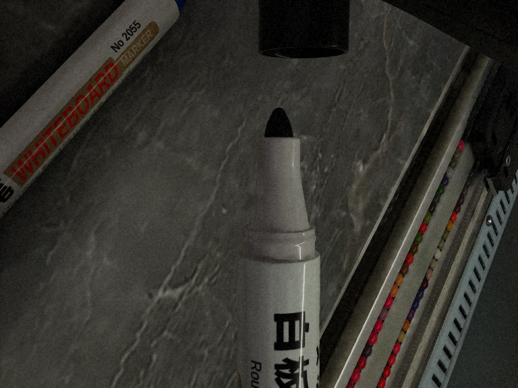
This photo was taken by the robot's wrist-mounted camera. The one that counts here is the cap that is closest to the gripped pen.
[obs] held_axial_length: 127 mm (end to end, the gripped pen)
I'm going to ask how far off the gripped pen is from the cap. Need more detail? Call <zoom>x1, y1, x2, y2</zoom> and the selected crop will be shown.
<zoom>120, 40, 400, 320</zoom>
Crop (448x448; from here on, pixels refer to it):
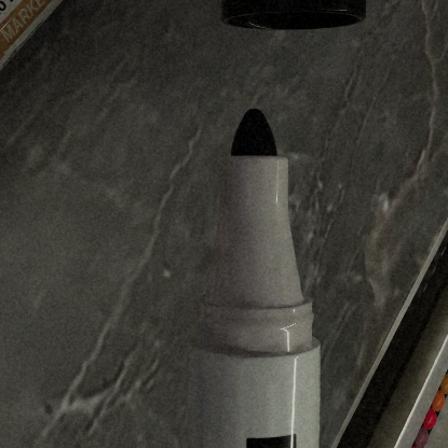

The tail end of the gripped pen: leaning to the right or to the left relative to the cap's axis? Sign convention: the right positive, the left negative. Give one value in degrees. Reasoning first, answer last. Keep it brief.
Leading end at (253, 108)
30 mm back along its center line: (253, 399)
If it were straight, that would be at (252, 392)
The difference has a component of 1.4 px to the right
At about 9.49 px/mm, that's 1.4 / 9.49 = 0.1 mm
Its tail end leans asin(0.1 / 30) = 0° that way
So: 0

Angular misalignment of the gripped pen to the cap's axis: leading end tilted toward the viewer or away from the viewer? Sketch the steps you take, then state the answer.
If it were straight, the gripped pen would be seen about 89° from end-on
It's seen about 85° from end-on
Its tail end leans 89 - 85 = 4° toward the viewer, so its leading end points away from the viewer
So: Away
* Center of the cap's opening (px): (292, 21)
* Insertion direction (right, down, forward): [0.00, -0.99, -0.17]
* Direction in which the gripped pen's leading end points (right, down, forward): [0.00, -1.00, -0.10]
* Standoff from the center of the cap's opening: 8.4 mm
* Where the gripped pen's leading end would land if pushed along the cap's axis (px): (254, 21)
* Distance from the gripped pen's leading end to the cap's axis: 3.7 mm
